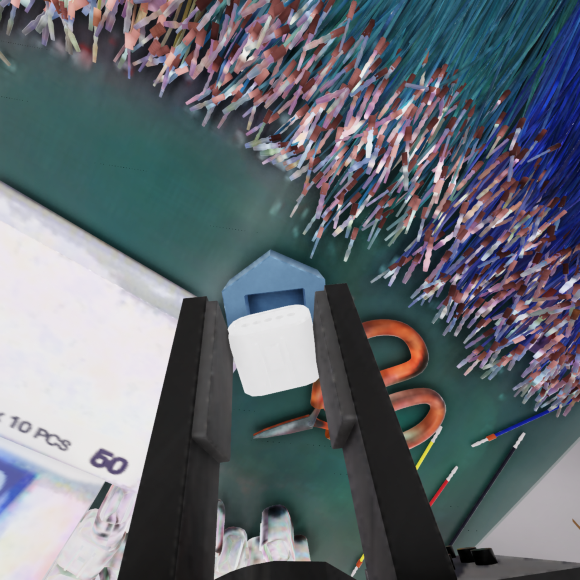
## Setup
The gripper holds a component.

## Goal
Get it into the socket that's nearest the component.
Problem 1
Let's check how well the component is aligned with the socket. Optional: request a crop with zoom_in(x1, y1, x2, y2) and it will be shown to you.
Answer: zoom_in(220, 250, 370, 400)
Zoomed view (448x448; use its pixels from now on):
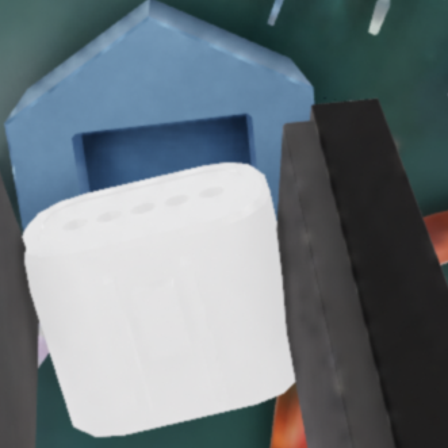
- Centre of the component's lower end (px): (165, 258)
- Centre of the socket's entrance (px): (170, 190)
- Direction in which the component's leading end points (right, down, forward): [-0.06, -0.27, 0.96]
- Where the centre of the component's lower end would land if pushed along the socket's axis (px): (164, 177)
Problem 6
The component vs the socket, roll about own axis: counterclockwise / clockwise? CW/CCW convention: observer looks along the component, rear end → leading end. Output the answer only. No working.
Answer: Counterclockwise
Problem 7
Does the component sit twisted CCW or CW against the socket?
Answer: It sits twisted 7° CCW.
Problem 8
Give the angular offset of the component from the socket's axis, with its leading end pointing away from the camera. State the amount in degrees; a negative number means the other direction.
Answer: -1
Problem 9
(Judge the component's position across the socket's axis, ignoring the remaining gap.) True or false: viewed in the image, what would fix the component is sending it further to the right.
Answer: True
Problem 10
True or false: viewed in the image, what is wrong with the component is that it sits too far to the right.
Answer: False
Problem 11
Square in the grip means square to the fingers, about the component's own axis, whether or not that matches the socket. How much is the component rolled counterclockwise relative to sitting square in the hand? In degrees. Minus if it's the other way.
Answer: 8
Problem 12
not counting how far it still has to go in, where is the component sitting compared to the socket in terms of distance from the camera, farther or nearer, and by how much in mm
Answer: nearer, 2 mm
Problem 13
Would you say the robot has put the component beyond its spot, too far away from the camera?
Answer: No
